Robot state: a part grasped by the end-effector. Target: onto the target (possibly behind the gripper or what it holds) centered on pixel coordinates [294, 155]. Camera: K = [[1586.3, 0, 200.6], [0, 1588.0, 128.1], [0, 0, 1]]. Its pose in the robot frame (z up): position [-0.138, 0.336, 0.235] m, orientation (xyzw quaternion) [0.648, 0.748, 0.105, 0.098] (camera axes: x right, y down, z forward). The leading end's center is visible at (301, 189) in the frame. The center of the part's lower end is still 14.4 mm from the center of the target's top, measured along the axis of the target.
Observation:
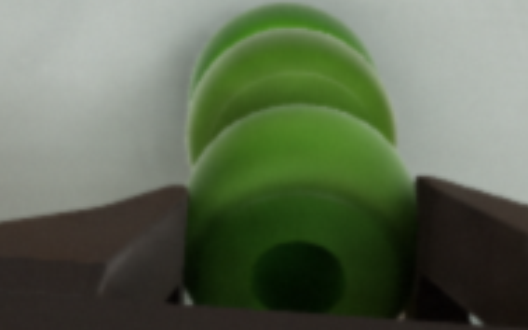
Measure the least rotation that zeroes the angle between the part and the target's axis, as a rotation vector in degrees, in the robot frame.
[-1, -15, 0]

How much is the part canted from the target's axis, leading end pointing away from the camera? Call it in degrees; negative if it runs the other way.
-14

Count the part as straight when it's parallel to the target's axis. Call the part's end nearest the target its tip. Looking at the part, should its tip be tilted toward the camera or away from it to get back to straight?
away

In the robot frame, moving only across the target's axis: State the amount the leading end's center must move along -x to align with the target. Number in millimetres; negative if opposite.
-0.2

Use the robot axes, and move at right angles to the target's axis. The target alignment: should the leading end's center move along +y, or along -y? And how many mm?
0.2 mm -y

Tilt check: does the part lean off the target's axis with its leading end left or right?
Right

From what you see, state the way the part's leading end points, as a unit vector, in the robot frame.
[-0.26, 0.02, -0.96]

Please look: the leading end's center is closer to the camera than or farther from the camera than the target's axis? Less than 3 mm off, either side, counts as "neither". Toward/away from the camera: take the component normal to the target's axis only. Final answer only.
neither
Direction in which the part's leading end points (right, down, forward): [0.07, -0.52, 0.85]
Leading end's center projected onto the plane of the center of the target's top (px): (295, 154)
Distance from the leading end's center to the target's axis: 0.3 mm
